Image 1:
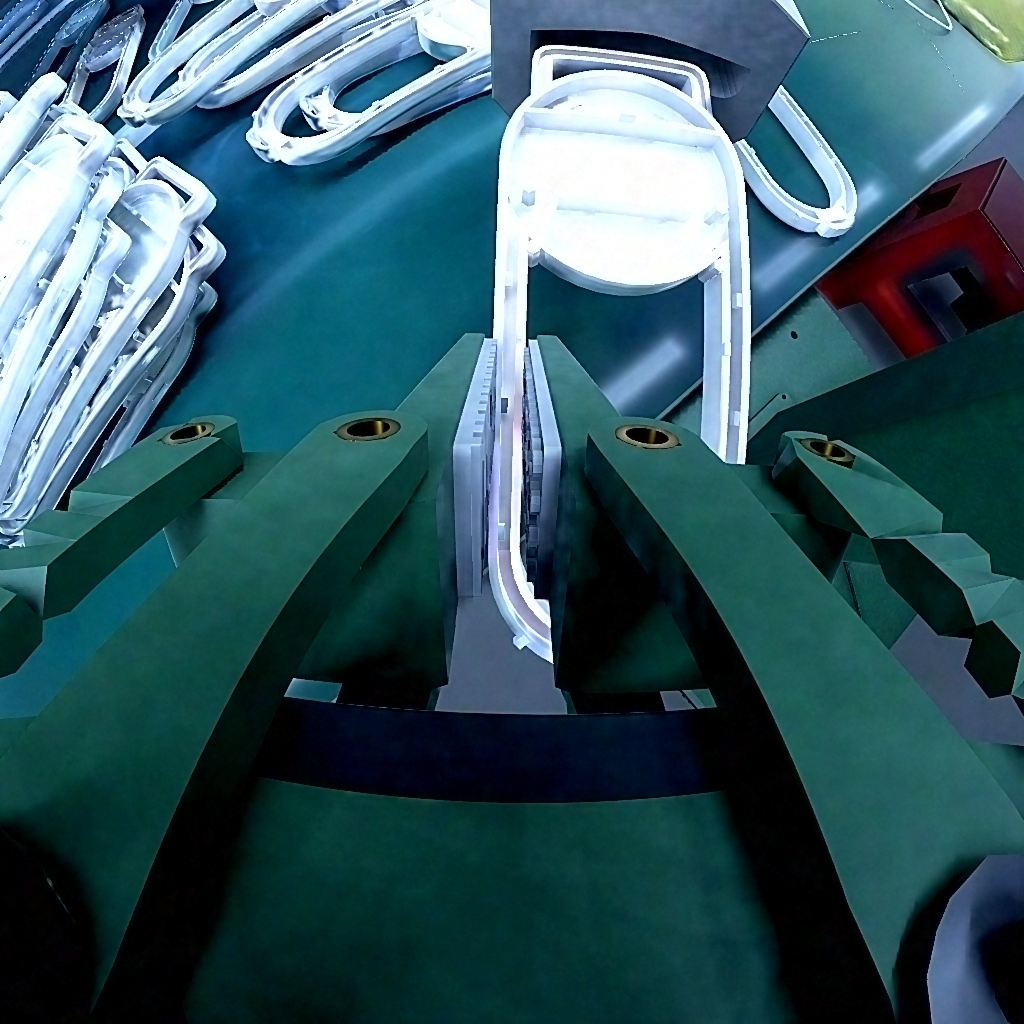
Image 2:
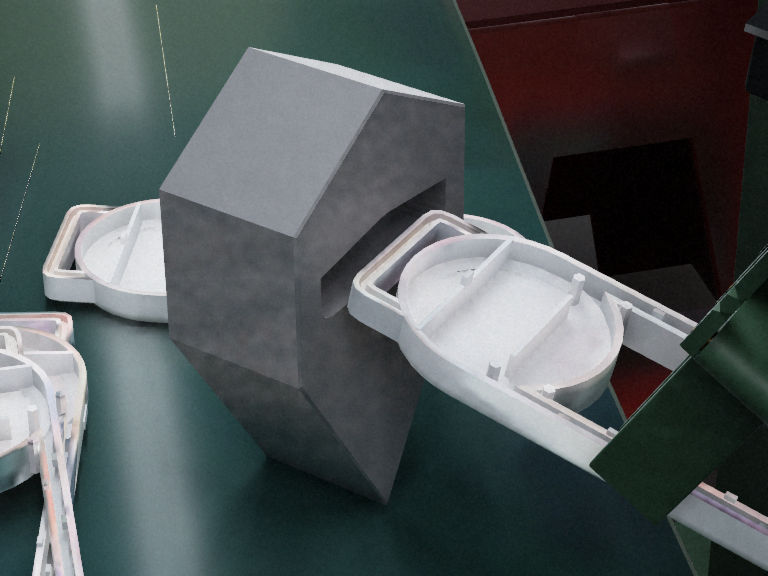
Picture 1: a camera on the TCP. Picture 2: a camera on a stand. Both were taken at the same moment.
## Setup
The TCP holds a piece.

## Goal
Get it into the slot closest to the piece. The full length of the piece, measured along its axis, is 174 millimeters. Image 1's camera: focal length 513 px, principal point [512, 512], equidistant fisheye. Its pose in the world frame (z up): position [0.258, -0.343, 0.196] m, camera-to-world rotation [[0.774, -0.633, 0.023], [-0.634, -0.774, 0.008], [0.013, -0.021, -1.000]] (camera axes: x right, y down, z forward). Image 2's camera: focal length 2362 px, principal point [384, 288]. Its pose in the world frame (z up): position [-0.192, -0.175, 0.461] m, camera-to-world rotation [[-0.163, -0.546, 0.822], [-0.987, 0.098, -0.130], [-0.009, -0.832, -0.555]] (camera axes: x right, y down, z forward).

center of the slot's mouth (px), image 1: [641, 57]
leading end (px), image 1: [618, 61]
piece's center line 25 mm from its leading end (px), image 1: [622, 128]
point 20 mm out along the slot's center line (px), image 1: [646, 99]
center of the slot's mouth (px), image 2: [385, 243]
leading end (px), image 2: [387, 257]
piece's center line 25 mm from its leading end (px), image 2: [462, 297]
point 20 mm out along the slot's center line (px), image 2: [444, 264]
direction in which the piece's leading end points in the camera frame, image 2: [-0.84, -0.45, 0.31]
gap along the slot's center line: 0.0056 m
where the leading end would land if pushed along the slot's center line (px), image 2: [371, 251]
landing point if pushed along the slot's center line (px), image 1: [617, 51]

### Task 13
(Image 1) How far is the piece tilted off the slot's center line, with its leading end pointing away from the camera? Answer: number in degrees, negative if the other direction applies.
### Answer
-12

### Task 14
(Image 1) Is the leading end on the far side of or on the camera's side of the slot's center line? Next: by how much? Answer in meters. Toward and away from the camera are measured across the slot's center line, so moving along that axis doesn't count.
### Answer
0.0029 m to the camera's side

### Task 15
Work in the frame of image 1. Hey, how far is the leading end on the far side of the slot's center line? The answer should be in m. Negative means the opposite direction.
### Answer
-0.0029

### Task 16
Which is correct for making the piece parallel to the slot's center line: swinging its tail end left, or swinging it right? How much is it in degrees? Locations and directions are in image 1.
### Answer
1 degree right

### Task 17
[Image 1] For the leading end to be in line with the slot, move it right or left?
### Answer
right

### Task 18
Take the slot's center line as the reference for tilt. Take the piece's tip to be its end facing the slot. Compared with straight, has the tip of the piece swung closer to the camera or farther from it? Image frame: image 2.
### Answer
closer
